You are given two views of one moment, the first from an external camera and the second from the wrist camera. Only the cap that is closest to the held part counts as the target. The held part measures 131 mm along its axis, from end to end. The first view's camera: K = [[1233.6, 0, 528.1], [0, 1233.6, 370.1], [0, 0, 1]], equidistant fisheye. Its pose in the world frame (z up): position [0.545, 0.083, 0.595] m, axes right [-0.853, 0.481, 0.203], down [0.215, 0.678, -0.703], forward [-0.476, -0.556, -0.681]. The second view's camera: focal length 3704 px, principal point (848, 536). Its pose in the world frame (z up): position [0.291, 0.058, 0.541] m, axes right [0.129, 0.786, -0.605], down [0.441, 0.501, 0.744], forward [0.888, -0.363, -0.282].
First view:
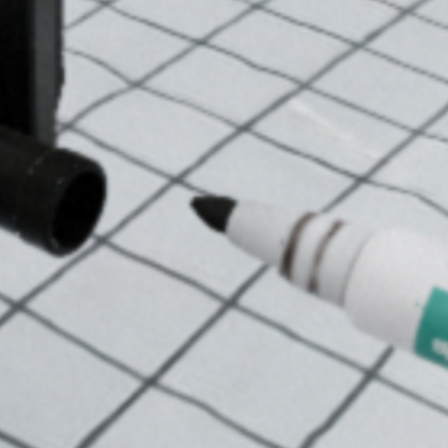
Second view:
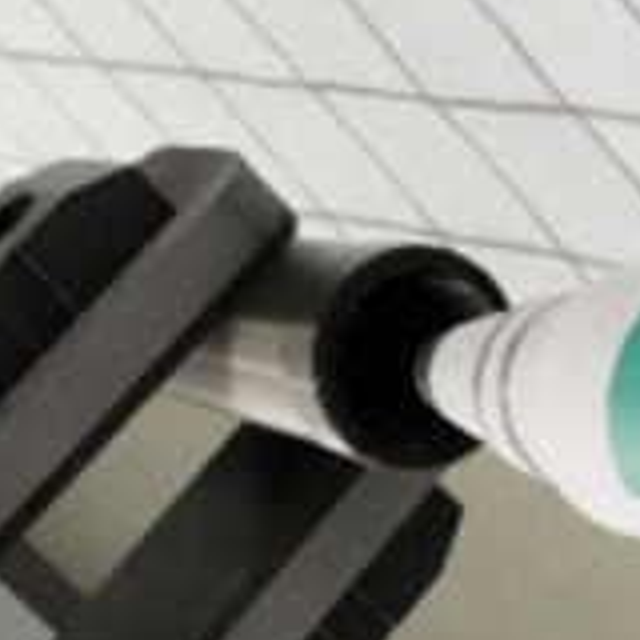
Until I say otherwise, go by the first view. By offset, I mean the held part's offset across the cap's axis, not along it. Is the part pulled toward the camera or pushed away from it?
pushed

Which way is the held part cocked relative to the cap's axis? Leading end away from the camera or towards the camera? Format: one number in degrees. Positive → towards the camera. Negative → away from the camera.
+2

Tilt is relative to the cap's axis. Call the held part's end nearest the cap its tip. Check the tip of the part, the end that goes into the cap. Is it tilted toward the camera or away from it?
Toward the camera
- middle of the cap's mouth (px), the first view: (78, 210)
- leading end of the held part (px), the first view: (191, 201)
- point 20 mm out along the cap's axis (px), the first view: (184, 256)
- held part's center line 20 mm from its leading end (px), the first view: (308, 249)
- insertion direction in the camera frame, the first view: [-0.91, -0.38, 0.14]
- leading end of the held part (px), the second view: (423, 368)
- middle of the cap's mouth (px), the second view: (422, 359)
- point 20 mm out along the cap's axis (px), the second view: (552, 385)
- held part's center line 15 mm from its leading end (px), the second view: (526, 381)
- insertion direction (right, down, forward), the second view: [-0.52, -0.12, 0.84]
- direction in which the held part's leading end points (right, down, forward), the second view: [-0.52, -0.09, 0.85]
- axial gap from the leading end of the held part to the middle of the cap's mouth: 17 mm
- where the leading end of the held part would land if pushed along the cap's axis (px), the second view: (319, 347)
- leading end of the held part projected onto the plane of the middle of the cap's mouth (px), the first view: (102, 164)
